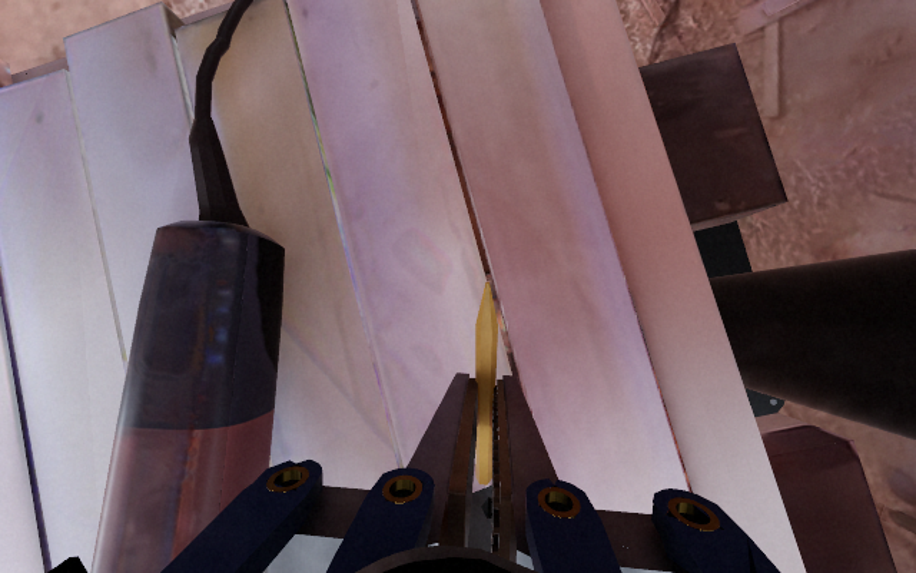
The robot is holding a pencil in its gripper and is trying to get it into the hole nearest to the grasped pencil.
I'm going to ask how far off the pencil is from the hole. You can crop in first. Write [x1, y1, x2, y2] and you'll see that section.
[410, 400, 560, 550]
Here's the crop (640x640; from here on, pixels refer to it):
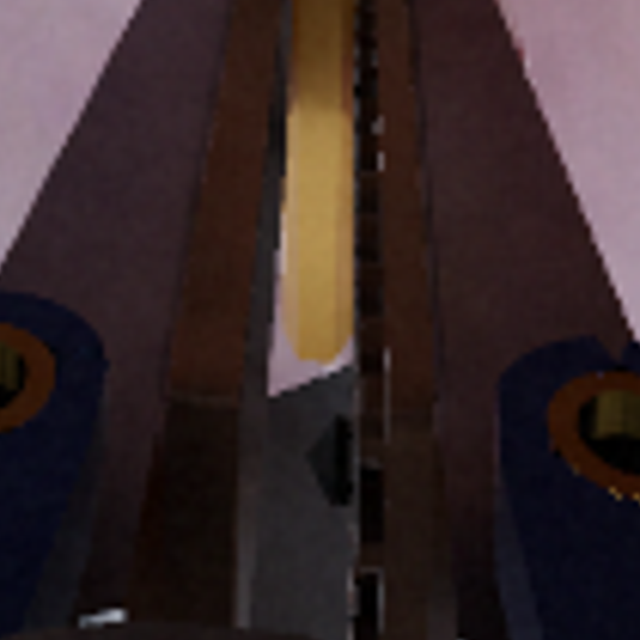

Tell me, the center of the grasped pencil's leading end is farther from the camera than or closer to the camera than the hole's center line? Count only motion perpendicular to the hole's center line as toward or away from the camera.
Farther

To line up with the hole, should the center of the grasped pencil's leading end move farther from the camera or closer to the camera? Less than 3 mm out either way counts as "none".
Closer

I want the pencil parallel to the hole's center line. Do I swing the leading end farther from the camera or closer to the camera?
Closer

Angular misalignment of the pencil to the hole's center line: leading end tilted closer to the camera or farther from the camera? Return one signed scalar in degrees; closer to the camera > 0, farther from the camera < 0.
-9

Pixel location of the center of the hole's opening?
[359, 461]

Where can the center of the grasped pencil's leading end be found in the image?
[317, 332]

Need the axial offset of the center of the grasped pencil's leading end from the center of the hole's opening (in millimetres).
11.4

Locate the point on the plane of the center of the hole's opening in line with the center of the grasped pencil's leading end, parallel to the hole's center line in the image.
[314, 416]

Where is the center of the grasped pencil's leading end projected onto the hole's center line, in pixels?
[363, 376]
